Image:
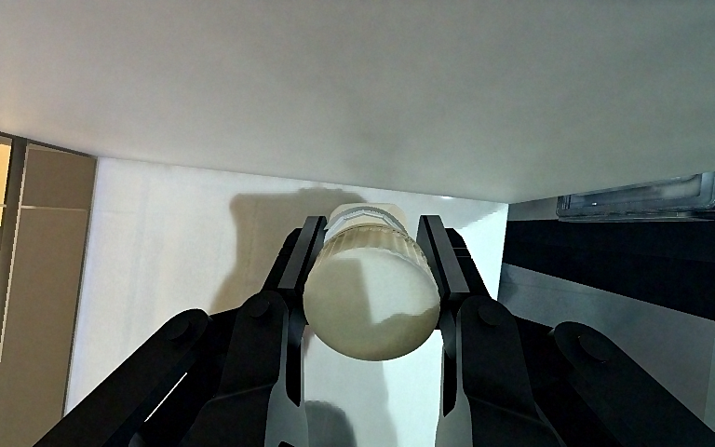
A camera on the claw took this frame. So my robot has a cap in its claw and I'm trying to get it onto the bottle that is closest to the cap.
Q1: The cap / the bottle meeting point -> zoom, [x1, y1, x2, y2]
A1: [230, 130, 470, 370]
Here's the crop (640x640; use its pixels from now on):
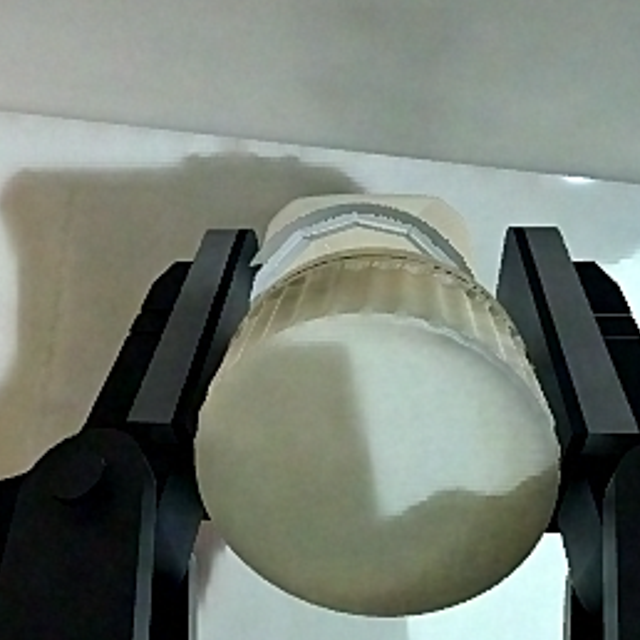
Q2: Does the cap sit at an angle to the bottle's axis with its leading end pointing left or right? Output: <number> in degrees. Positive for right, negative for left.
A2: 1
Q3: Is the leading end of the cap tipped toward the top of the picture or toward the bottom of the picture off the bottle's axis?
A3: up
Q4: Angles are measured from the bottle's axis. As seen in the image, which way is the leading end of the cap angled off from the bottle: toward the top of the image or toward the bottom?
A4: top
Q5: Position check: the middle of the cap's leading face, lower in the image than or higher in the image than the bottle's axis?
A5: lower
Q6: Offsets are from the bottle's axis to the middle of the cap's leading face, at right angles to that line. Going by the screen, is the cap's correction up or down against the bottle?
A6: The correction is up on the screen.
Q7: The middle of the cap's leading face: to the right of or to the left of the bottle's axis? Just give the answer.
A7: right
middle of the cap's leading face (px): [377, 388]
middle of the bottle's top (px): [358, 329]
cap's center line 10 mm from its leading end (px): [375, 431]
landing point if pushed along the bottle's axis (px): [377, 376]
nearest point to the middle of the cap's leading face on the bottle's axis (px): [356, 336]
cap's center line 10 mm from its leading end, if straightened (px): [377, 407]
